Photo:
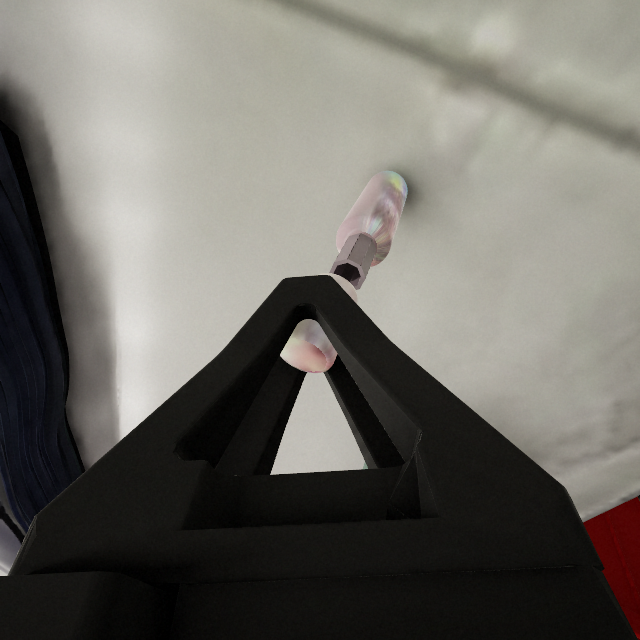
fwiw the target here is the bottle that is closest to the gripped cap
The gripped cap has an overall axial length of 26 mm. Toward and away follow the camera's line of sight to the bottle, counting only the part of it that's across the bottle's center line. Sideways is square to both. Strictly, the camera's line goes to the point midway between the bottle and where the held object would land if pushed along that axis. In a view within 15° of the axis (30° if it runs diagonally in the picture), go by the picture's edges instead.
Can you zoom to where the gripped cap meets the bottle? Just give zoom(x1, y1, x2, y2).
zoom(270, 250, 410, 390)
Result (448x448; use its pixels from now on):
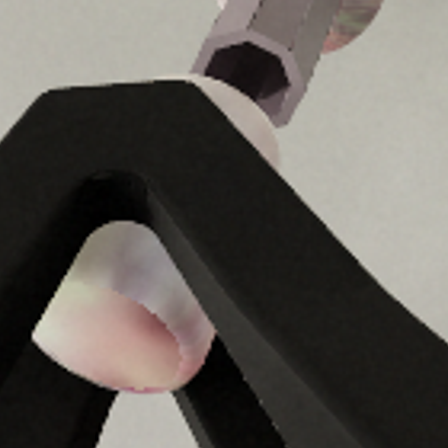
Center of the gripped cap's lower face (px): (201, 136)
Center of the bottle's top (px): (246, 83)
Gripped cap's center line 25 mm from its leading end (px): (109, 329)
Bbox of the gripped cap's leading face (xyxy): [122, 68, 284, 199]
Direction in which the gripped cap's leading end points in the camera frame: [0.33, -0.69, 0.64]
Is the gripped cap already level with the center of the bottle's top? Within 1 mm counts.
No
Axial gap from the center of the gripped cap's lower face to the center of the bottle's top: 12.6 mm
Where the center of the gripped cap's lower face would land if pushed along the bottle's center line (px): (231, 77)
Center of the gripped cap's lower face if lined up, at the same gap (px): (217, 143)
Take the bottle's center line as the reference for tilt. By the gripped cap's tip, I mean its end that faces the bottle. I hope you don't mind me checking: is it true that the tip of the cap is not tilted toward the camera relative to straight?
No
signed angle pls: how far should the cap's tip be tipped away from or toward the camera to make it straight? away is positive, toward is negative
+12°
